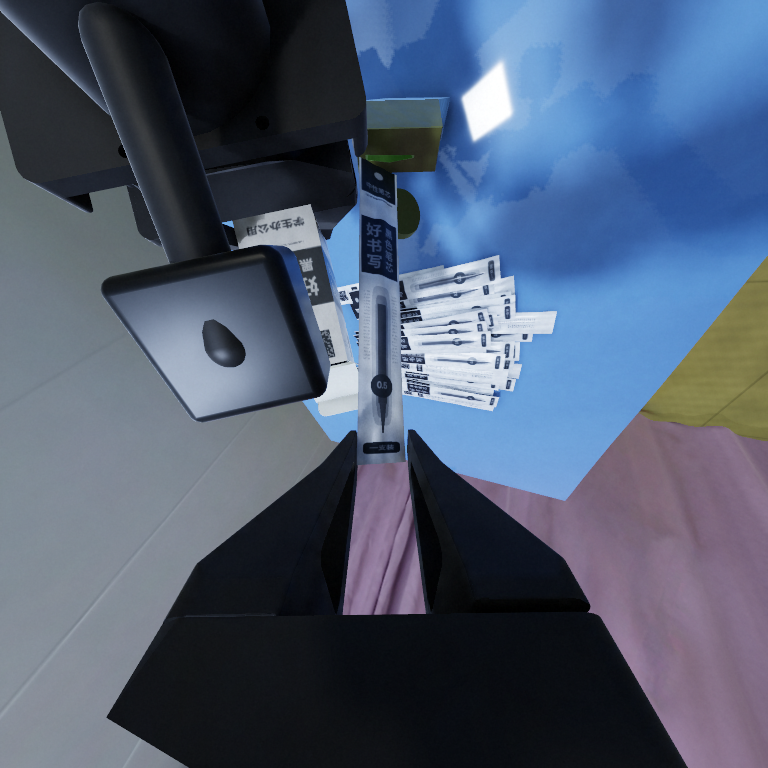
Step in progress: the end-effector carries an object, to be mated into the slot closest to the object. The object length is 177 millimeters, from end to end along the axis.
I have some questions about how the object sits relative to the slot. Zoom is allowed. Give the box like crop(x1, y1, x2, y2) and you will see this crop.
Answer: crop(300, 130, 480, 310)
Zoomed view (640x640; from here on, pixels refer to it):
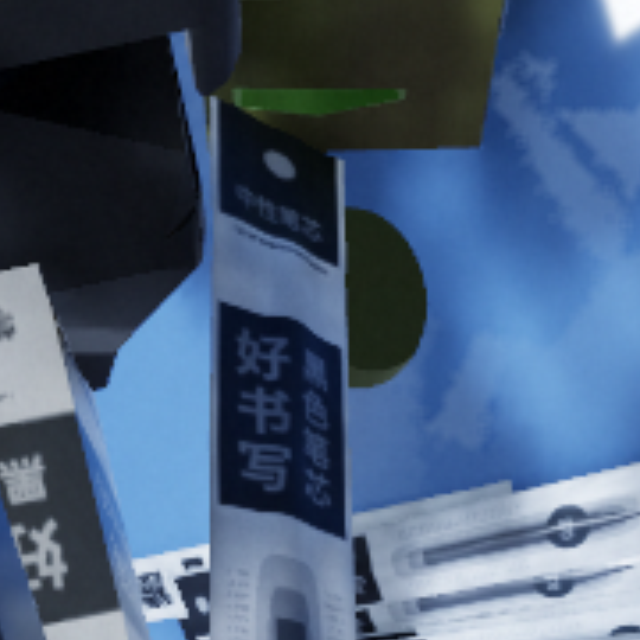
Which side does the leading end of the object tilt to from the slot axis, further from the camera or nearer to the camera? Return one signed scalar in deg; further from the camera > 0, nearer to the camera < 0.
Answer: -5.9
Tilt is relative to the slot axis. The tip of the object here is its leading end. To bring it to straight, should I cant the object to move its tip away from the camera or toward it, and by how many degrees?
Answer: Tip away from the camera, 5.9°
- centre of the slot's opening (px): (319, 102)
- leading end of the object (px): (279, 130)
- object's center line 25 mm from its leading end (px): (280, 247)
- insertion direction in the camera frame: [-0.02, -0.95, 0.31]
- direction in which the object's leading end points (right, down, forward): [-0.01, -0.98, 0.21]
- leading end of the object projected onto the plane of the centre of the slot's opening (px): (278, 103)
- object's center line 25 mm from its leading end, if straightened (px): (281, 232)
